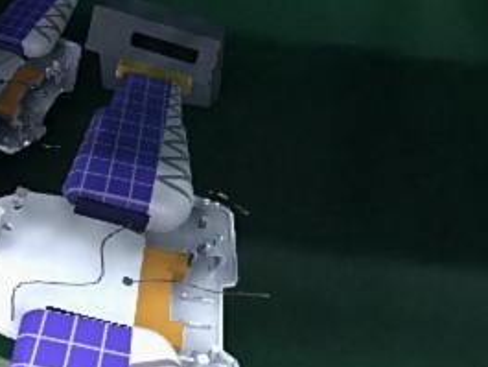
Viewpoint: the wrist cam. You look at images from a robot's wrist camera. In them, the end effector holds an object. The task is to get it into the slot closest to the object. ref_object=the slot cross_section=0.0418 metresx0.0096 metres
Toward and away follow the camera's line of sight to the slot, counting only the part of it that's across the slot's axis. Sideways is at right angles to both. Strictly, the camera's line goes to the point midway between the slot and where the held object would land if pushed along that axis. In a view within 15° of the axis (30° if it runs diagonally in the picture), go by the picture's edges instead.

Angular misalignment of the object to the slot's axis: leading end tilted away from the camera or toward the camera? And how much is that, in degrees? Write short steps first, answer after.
If it were straight, the object would be seen about 25° from end-on
It's seen about 28° from end-on
Its rear end leans 28 - 25 = 3° away from the camera, so its leading end points toward the camera
So: Toward, 3°
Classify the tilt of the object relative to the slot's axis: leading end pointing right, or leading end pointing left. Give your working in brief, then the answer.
Leading end at [154, 72]
50 mm back along its center line: [147, 120]
If it were straight, that would be at [136, 112]
The difference has a component of 12.8 px right
At about 2.09 px/mm, that's 12.8 / 2.09 = 6.1 mm
Its rear end leans asin(6.1 / 50) = 7° that way, so its leading end points left
So: Left
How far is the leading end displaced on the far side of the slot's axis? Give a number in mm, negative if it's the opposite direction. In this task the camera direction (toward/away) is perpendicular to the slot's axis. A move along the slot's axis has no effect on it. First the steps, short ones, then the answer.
Leading end at [154, 72], slot at [164, 48]
Gap along the axis ≈ 34.1 mm
Pushed straight in, it lands at [164, 50]
Its miss has a component of 2.2 px away from the camera
Scale that way ≈ 1.54 px/mm
Offset = 2.2 / 1.54 = 1.4 mm
So: 1.4
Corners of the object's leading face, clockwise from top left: [121, 56], [191, 75], [187, 87], [117, 69]
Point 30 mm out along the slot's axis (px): [155, 66]
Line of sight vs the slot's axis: 22°
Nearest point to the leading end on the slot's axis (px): [154, 69]
